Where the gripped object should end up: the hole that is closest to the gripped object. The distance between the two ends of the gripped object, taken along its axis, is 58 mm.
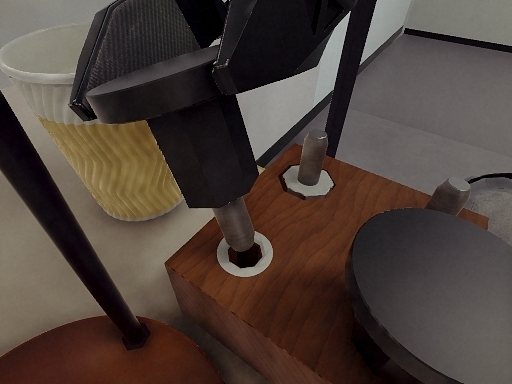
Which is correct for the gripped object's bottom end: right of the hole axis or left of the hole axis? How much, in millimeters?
Left, 0.5 mm
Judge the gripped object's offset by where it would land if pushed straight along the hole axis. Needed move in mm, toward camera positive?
-1.8 mm
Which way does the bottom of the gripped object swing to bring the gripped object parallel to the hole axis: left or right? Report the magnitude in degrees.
Left, 16°
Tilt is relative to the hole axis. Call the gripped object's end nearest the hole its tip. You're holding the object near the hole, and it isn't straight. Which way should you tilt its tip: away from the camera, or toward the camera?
away
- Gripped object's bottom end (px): (243, 244)
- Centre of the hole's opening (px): (244, 251)
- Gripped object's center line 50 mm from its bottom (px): (186, 98)
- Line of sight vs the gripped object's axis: 49°
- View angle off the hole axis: 35°
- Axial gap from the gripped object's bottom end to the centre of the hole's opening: 6.8 mm
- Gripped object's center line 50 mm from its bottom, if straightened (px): (242, 105)
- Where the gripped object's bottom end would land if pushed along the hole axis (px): (243, 255)
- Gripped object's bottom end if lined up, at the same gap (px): (244, 239)
